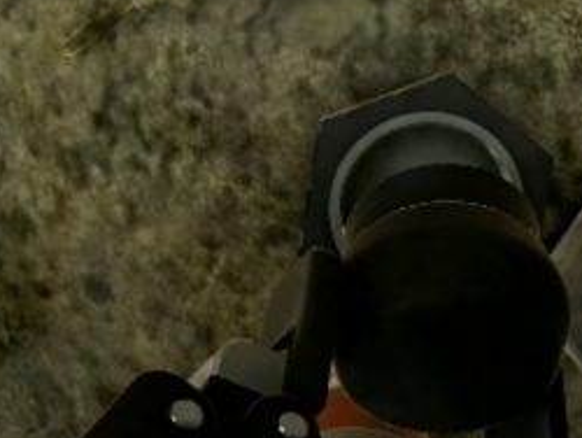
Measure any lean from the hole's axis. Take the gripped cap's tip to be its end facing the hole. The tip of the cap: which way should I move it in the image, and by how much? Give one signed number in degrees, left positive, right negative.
5°
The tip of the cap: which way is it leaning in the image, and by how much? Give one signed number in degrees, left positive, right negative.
-5°
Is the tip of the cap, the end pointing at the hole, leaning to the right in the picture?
Yes
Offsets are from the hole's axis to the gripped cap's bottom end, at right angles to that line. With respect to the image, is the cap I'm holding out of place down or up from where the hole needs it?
down
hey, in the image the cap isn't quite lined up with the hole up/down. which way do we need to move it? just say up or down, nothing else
up
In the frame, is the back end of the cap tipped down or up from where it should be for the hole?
down
